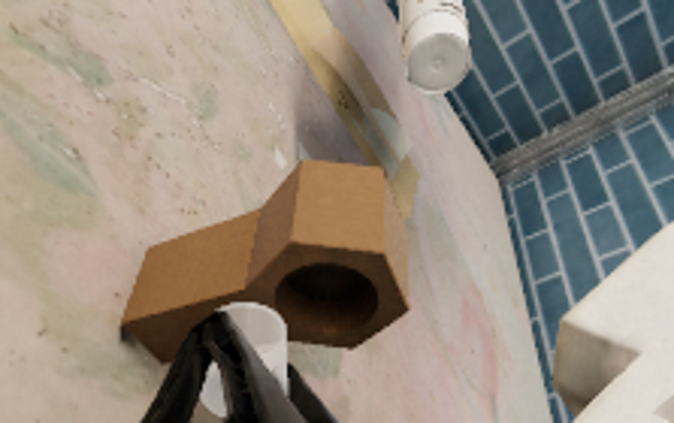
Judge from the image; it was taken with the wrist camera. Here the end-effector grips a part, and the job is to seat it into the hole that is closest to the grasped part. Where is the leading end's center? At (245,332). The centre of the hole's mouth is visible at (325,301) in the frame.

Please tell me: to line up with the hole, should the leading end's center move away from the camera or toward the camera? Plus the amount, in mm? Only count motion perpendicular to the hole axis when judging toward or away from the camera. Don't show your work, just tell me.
Toward, 10.9 mm

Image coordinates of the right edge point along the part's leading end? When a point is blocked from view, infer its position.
(286,334)

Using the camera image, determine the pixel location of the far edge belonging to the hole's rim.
(318,333)

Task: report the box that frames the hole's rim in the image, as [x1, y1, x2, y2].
[274, 263, 378, 333]

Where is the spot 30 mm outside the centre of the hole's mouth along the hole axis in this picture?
(319,382)

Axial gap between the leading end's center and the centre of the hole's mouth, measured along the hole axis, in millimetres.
7.4 mm

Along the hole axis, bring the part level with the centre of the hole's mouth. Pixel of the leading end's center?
(248,314)
